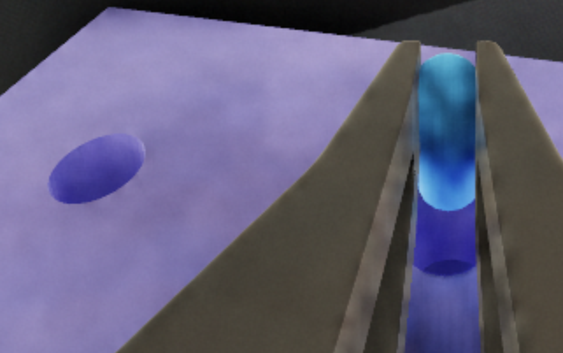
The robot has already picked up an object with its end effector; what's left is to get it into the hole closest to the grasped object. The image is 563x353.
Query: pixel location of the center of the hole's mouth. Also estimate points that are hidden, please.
(447, 229)
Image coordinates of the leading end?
(449, 187)
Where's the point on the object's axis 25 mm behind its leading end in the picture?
(446, 70)
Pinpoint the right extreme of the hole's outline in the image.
(496, 225)
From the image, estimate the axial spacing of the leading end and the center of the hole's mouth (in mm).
4 mm
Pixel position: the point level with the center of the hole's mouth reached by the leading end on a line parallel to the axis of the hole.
(450, 206)
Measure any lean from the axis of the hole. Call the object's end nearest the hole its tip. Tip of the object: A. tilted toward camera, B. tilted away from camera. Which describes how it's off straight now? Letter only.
B
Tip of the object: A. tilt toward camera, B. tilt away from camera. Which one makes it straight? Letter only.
A
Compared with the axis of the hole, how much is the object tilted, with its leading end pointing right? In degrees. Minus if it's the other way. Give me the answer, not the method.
0
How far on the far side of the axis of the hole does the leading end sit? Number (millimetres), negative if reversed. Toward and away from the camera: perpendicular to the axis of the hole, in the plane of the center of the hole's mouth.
4
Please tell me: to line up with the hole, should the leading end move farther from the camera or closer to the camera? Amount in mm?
closer, 4 mm
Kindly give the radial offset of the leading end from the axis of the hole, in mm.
4 mm
